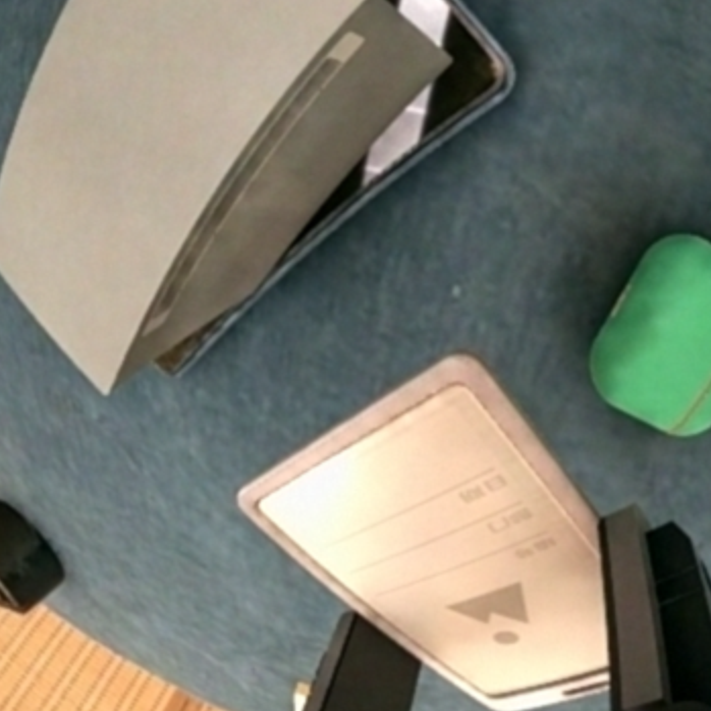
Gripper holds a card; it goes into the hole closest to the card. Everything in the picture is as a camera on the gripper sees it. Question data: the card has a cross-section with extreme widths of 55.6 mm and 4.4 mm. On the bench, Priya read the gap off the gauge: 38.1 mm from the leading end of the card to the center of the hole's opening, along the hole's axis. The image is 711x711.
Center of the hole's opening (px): (227, 201)
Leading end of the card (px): (326, 432)
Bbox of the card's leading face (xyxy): [232, 340, 462, 498]
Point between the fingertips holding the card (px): (495, 606)
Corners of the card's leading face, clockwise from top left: (242, 484), (462, 340), (459, 353), (232, 498)
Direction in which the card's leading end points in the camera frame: [-0.61, -0.73, -0.31]
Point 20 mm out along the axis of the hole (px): (312, 282)
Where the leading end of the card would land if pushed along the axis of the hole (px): (159, 272)
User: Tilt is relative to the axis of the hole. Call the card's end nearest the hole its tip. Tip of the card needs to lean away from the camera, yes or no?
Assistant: Yes
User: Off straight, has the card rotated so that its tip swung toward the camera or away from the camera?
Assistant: Toward the camera
